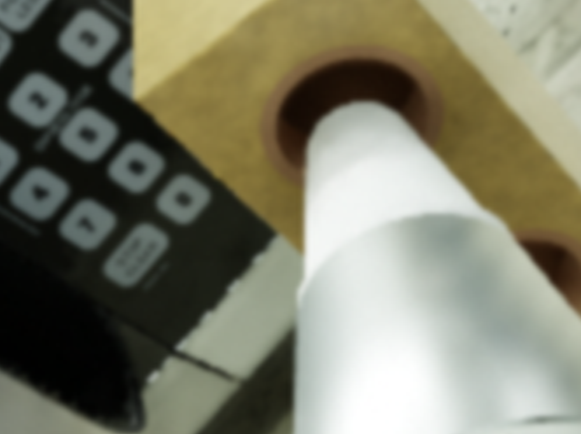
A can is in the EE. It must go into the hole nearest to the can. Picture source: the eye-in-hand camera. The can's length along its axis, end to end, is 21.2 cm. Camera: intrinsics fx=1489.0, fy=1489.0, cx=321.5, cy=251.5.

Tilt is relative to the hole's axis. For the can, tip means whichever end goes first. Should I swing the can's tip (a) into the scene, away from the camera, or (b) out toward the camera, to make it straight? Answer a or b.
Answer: a
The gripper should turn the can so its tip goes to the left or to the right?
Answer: So the tip goes to the right.
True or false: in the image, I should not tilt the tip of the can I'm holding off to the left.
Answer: True
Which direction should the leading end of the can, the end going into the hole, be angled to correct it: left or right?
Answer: right
